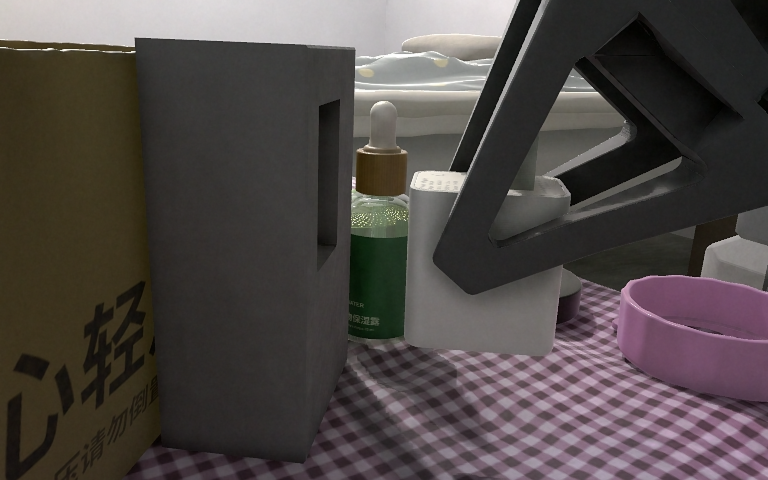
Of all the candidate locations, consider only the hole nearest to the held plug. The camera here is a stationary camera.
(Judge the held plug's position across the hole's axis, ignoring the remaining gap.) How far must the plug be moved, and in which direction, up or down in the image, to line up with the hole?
18.7 mm up

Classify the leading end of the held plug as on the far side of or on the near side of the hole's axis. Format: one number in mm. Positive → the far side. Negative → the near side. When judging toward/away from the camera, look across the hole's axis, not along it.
-1.4

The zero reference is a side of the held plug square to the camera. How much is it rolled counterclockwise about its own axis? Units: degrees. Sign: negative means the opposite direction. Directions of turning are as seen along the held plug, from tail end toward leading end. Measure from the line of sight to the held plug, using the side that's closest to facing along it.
19

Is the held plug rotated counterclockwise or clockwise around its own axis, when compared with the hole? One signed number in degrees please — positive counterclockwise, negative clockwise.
1

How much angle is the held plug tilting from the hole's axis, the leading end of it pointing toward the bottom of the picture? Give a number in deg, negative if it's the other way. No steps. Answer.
1

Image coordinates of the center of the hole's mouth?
(328, 183)

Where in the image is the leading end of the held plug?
(408, 256)

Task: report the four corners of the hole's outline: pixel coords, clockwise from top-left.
(318, 106), (340, 98), (337, 245), (316, 273)

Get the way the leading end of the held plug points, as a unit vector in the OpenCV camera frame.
[-0.99, -0.06, 0.10]

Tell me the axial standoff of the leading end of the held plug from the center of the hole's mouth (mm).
24.3 mm

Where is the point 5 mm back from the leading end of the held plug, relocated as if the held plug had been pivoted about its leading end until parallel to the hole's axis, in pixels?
(426, 257)

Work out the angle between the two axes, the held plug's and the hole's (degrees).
1 degree
